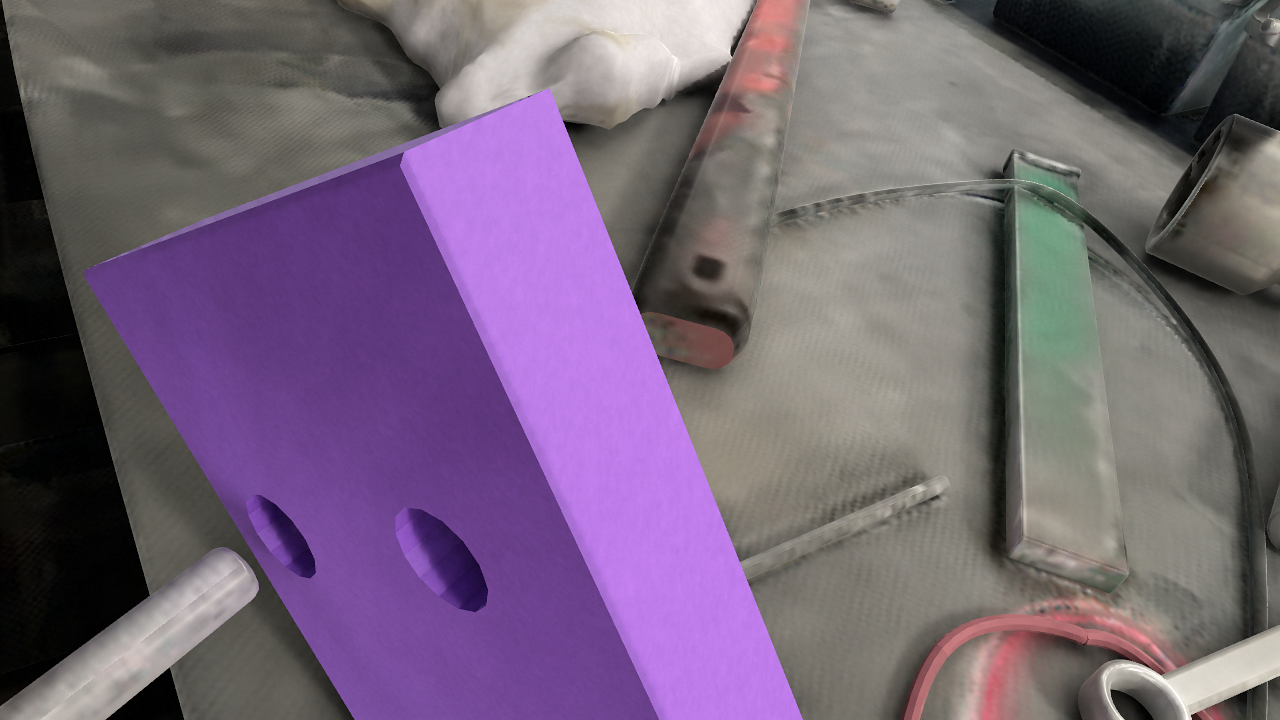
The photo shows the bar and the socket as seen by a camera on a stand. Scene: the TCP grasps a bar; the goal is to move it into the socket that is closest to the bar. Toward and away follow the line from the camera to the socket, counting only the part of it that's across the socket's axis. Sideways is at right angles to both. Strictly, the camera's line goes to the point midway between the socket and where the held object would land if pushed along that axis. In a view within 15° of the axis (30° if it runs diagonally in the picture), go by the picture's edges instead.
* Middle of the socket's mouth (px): (280, 536)
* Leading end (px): (240, 568)
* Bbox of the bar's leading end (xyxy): [218, 542, 263, 593]
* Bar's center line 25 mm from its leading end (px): (74, 695)
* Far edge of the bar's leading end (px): (230, 575)
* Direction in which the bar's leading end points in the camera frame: [0.51, -0.46, 0.73]
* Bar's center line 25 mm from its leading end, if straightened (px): (69, 693)
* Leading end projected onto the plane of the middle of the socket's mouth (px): (275, 542)
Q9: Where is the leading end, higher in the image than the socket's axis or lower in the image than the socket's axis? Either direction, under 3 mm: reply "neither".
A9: neither
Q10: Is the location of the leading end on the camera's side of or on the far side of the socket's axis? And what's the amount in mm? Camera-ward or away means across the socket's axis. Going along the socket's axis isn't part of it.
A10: Far side, 3.2 mm
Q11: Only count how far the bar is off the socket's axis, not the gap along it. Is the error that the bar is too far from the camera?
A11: Yes
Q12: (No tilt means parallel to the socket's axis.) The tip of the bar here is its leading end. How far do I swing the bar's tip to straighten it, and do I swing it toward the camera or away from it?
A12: 5°, toward the camera
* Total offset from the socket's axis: 3.3 mm
